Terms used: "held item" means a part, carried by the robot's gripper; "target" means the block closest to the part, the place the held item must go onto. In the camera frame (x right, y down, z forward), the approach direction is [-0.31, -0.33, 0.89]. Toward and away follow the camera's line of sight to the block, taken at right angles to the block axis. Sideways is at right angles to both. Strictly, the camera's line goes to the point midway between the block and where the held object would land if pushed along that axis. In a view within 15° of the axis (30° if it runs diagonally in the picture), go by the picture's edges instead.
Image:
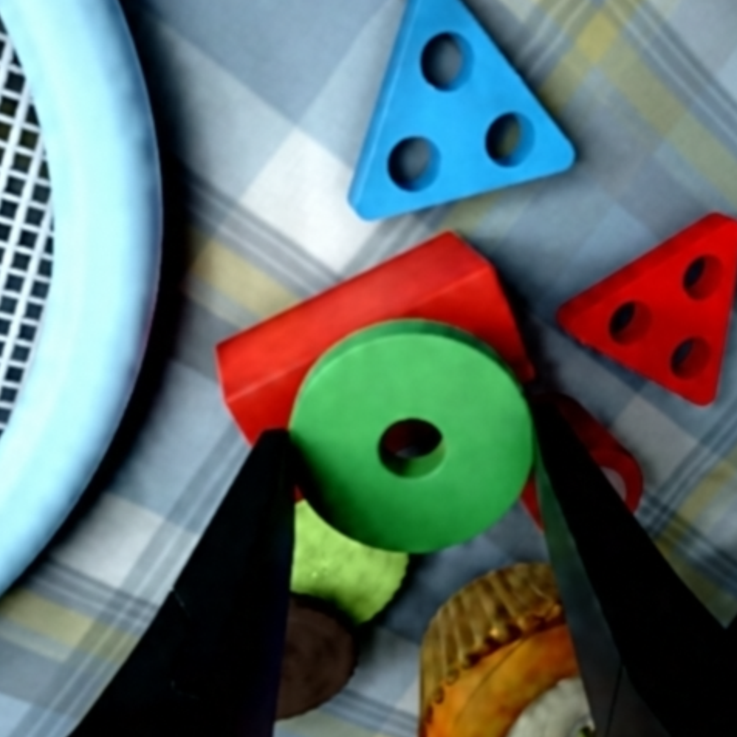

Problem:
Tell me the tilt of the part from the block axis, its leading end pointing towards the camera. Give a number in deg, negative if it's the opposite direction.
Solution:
-8

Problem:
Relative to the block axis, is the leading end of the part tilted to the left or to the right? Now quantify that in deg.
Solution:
13° right

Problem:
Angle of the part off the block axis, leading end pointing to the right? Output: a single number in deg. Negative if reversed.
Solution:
13

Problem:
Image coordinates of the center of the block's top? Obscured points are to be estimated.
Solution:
(389, 389)

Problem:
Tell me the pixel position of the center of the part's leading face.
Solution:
(412, 428)

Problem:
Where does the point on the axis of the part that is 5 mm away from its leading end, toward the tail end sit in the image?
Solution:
(412, 441)

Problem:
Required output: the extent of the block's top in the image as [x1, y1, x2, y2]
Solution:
[220, 262, 539, 512]

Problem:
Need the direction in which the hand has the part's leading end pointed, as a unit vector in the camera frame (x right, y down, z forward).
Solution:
[-0.05, -0.32, 0.95]

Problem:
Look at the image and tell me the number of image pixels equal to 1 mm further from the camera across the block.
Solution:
4.3

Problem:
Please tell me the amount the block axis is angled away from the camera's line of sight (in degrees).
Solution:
29

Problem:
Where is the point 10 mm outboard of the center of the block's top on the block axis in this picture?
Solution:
(401, 411)

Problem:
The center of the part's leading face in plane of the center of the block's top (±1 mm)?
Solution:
No

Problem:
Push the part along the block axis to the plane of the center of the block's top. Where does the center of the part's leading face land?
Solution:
(390, 390)
